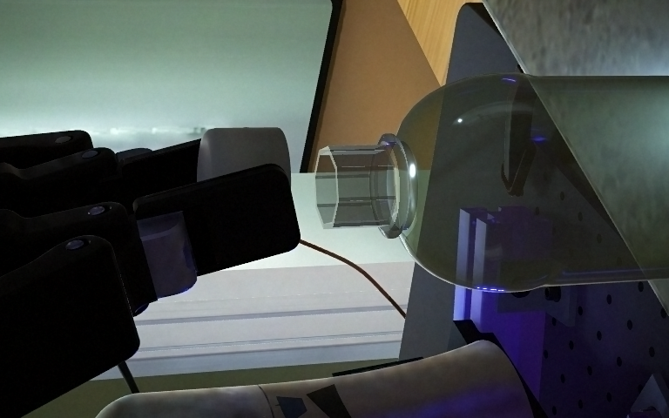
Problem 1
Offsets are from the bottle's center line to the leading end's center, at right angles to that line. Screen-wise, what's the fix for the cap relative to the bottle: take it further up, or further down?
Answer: Take it further down on the screen.
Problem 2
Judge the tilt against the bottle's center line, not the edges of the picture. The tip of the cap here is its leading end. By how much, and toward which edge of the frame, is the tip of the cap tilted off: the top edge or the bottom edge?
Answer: 2° toward the bottom edge
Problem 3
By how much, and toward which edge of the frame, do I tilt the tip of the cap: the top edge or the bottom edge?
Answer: 2° toward the top edge
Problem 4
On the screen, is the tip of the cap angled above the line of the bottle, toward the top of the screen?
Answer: No
